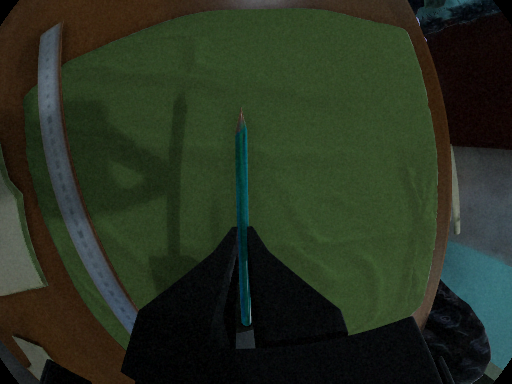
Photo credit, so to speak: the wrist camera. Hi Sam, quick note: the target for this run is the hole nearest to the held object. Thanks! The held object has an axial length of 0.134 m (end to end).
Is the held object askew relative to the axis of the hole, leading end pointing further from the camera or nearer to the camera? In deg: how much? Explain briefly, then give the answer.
Leading end at (246, 322)
50 mm back along its center line: (243, 255)
If it were straight, that would be at (243, 259)
The difference has a component of 3.8 px further from the camera
At about 0.81 px/mm, that's 3.8 / 0.81 = 4.7 mm
Its rear end leans asin(4.7 / 50) = 5° that way, so its leading end points nearer to the camera
Answer: 5° nearer

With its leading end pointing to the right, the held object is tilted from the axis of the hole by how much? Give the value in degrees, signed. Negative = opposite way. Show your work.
Leading end at (246, 322)
50 mm back along its center line: (243, 255)
If it were straight, that would be at (243, 259)
The difference has a component of 0.6 px to the right
At about 1.78 px/mm, that's 0.6 / 1.78 = 0.3 mm
Its rear end leans asin(0.3 / 50) = 0° that way
Answer: 0

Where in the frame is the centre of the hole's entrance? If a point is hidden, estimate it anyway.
(246, 323)

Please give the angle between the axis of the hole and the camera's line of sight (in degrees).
44

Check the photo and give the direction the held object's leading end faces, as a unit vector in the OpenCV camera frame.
[0.02, 1.00, 0.08]

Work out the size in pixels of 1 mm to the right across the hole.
1.5

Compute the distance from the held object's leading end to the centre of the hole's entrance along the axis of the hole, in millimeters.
2.7

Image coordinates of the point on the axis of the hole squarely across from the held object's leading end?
(246, 320)

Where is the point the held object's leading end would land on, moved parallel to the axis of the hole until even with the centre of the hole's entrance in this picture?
(246, 325)
